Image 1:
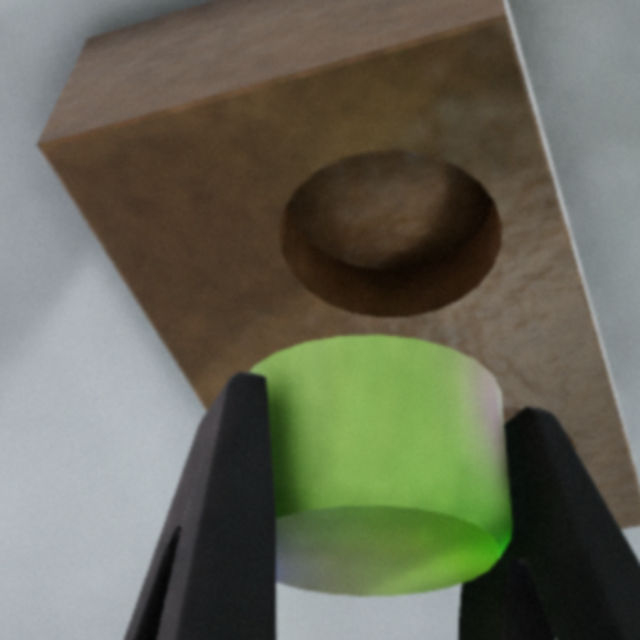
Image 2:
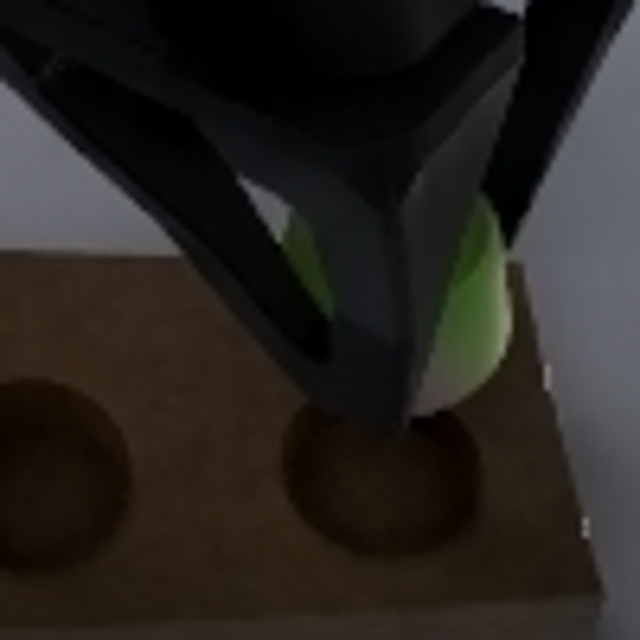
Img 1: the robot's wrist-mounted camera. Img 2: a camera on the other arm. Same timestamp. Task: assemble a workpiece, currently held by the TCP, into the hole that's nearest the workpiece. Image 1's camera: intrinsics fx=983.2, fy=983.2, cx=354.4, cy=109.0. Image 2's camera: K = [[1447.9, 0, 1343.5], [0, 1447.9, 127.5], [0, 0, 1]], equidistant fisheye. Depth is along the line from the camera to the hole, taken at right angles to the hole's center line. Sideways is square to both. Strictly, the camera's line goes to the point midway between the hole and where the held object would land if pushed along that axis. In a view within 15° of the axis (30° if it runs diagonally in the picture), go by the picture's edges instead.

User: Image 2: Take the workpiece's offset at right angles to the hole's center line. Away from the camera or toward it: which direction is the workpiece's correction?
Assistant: Toward the camera.
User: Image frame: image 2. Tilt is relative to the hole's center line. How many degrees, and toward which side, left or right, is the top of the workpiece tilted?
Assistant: 12.9 degrees, left
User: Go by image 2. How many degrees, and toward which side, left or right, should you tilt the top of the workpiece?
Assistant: 12.9 degrees, right
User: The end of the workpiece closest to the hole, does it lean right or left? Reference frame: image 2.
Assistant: It leans right.
